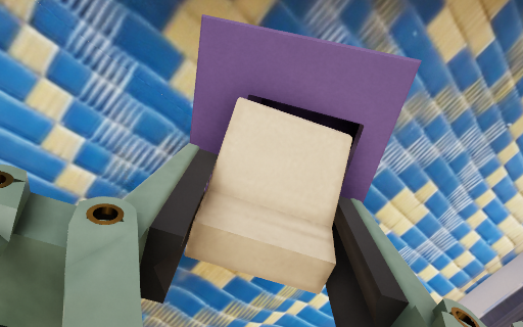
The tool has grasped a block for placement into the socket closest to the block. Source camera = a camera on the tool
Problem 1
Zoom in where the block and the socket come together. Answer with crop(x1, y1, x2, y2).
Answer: crop(180, 30, 450, 300)
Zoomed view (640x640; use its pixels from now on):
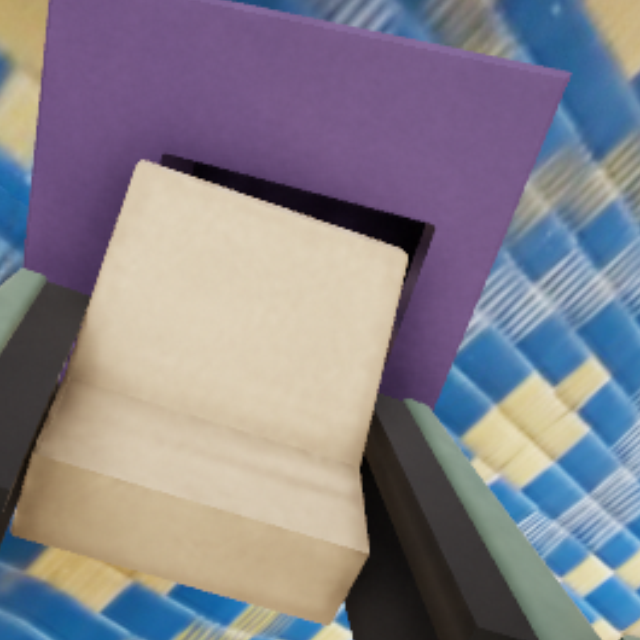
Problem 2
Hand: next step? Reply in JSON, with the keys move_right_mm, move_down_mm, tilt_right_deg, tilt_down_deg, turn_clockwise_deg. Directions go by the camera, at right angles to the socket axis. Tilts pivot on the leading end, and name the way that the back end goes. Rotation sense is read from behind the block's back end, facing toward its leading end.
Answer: {"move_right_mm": 4.0, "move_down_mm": 0.5, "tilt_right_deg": -16, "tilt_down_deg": -1, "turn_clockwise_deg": -7}
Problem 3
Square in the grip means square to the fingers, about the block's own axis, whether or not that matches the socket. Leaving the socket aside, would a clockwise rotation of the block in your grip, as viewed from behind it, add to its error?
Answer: No
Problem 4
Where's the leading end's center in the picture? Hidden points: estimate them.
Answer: (227, 327)
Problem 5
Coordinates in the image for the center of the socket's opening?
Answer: (259, 314)
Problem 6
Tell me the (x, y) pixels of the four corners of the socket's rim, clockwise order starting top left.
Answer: (162, 152), (437, 225), (350, 464), (120, 384)
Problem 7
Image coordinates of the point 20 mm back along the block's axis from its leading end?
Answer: (228, 377)
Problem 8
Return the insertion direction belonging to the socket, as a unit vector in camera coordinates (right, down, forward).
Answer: [0.30, -0.34, 0.89]
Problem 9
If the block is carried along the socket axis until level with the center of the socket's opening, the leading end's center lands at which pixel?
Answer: (239, 310)
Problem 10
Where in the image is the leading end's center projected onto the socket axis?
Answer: (248, 332)
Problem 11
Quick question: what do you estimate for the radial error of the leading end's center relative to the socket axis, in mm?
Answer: 4.0
